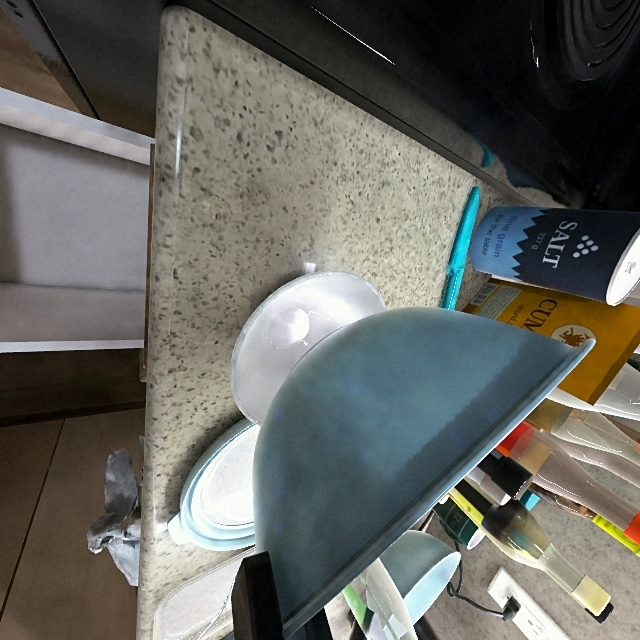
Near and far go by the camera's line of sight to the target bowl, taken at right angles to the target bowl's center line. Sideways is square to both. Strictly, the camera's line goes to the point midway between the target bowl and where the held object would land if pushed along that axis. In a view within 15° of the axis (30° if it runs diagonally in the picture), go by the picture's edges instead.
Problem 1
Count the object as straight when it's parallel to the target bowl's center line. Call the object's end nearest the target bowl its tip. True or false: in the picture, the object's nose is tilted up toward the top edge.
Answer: True
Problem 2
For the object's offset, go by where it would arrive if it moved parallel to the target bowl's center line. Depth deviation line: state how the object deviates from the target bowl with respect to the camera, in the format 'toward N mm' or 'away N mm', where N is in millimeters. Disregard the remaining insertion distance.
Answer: toward 5.0 mm
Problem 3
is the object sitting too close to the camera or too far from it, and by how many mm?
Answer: too close to the camera, 5.0 mm
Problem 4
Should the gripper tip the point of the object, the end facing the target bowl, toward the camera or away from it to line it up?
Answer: Away from it
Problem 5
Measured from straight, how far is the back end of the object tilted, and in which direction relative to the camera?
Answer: 17°, away from the camera
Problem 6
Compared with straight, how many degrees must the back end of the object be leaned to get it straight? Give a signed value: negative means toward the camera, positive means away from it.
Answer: -17°
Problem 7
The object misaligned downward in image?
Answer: No
